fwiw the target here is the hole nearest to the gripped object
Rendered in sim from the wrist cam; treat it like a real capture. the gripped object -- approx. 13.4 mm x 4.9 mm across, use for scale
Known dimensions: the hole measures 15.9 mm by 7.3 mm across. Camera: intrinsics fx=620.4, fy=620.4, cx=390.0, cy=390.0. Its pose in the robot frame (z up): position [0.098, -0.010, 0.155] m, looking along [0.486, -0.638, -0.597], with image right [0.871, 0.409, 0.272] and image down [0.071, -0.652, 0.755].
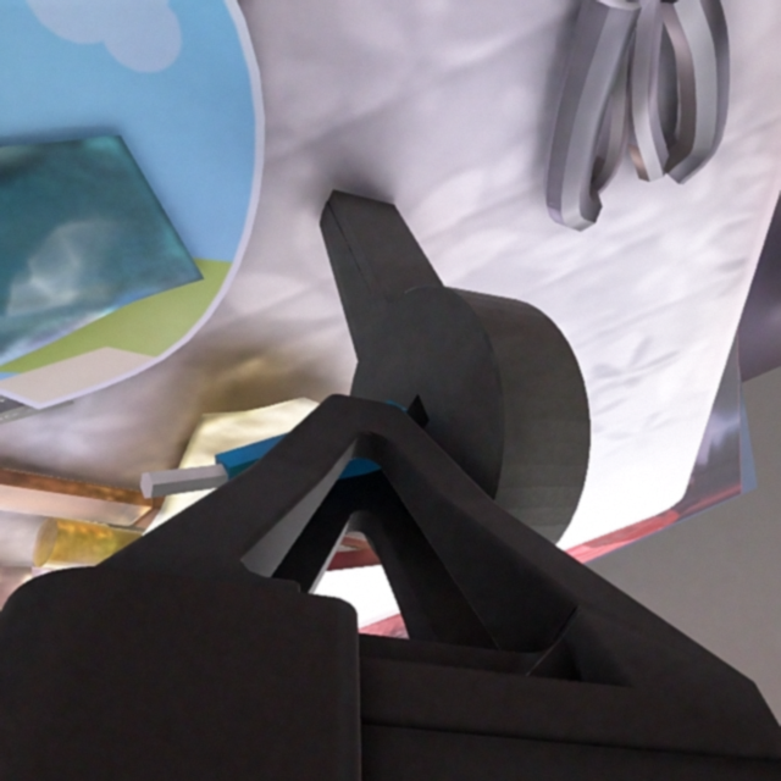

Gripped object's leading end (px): [398, 433]
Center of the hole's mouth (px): [407, 430]
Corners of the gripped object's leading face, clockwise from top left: [395, 399], [411, 408], [400, 467], [385, 456]
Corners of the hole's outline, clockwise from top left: [418, 393], [429, 420], [396, 466], [387, 439]
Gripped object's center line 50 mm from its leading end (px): [160, 490]
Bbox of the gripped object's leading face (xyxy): [385, 399, 411, 467]
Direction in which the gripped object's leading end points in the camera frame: [0.74, -0.13, 0.67]
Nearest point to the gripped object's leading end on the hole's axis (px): [393, 430]
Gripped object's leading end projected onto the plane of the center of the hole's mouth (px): [411, 434]
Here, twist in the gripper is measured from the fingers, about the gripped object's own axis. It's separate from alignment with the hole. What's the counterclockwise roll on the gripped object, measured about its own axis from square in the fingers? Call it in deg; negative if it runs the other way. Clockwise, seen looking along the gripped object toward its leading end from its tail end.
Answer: 12
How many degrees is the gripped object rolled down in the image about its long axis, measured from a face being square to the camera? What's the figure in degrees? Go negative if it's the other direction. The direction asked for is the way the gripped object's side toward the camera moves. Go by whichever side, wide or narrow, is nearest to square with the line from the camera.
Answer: 34
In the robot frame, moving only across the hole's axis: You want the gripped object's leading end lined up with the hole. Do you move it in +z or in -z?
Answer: -z
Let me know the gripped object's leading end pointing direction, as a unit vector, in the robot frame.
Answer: [0.96, -0.04, -0.29]
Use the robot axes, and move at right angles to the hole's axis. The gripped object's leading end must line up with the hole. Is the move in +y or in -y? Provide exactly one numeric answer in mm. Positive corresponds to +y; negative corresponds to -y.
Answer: -1.1
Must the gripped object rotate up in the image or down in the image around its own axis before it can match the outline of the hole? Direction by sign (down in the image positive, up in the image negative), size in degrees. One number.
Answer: 27
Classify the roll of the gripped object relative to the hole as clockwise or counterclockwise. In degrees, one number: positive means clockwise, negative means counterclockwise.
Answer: -27
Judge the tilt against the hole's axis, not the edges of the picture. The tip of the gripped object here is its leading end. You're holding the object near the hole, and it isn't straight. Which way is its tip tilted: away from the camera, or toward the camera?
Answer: away
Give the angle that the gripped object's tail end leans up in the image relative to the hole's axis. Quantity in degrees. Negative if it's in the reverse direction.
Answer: -12
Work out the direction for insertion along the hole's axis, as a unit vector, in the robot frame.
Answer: [1.00, 0.00, 0.00]
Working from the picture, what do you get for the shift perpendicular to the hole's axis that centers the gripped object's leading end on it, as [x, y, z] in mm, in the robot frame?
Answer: [0.0, -1.1, -1.7]
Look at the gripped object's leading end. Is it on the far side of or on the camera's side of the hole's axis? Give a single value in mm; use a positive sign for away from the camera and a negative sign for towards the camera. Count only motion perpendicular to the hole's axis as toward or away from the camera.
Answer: -1.9
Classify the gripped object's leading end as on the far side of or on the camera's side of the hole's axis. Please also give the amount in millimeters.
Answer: Camera's side, 1.9 mm
